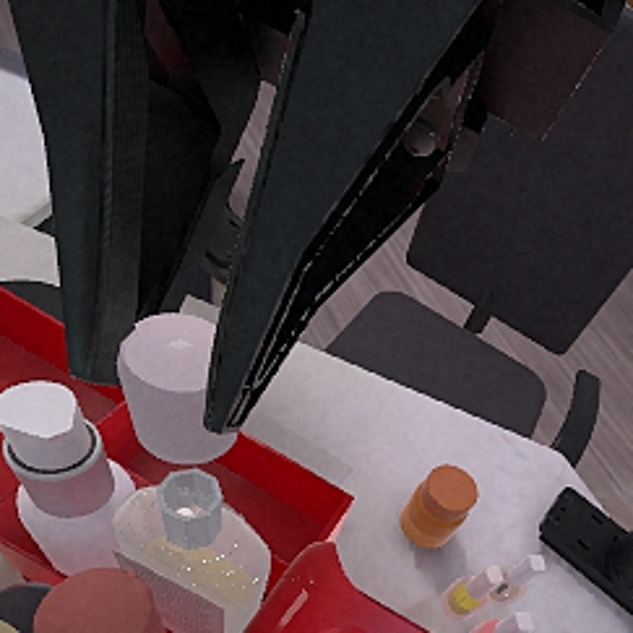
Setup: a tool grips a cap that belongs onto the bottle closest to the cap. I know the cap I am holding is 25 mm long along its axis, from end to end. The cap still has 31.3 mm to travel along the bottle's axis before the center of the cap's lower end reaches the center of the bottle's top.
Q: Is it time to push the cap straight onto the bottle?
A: No. Shift the cap 1.0 mm left. Then guide it straight on.

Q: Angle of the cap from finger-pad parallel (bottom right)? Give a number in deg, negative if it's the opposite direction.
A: 0

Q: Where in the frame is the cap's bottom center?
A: (188, 424)

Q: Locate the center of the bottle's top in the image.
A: (190, 493)

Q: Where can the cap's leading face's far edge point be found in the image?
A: (185, 387)

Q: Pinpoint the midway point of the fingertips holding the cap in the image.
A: (167, 397)

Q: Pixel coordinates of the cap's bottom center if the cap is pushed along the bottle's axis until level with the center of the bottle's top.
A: (194, 493)
